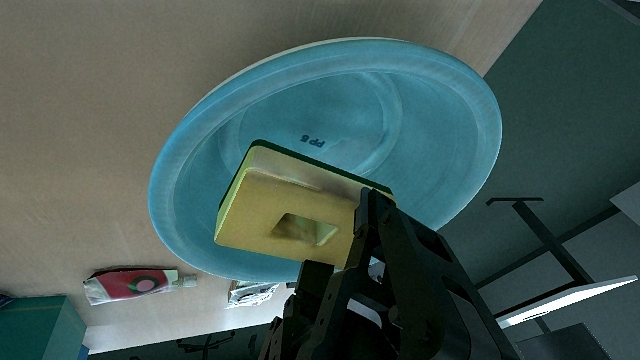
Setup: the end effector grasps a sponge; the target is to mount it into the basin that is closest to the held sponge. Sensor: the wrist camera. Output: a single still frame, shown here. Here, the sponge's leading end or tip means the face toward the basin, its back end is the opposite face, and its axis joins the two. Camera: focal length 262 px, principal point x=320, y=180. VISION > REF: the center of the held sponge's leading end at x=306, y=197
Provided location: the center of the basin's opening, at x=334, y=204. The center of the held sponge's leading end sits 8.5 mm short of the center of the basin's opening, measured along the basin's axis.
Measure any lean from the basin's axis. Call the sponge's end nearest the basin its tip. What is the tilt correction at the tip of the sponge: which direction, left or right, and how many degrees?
Left, 6°
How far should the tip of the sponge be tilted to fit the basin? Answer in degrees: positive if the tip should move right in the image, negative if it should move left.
-6°
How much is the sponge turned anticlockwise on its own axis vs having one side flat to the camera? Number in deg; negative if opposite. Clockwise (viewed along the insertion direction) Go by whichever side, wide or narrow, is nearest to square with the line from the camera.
-32
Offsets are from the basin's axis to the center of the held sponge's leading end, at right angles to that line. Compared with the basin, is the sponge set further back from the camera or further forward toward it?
Further forward
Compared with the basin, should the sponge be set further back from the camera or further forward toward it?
Further back
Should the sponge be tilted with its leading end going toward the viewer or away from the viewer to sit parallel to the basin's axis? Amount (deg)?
6 degrees toward
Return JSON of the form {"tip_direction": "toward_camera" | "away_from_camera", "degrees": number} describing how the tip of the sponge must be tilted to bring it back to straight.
{"tip_direction": "toward_camera", "degrees": 6}
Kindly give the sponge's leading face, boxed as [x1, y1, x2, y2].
[217, 133, 393, 238]
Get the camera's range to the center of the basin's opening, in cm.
20.5 cm
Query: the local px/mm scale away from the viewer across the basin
0.7
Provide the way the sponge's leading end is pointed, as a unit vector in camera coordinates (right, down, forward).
[-0.10, -0.69, 0.71]
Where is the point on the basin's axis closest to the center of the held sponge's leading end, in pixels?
x=337, y=213
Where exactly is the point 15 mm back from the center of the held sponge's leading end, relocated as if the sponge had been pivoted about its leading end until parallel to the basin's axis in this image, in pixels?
x=311, y=216
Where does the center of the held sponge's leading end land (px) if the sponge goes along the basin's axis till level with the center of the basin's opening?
x=304, y=188
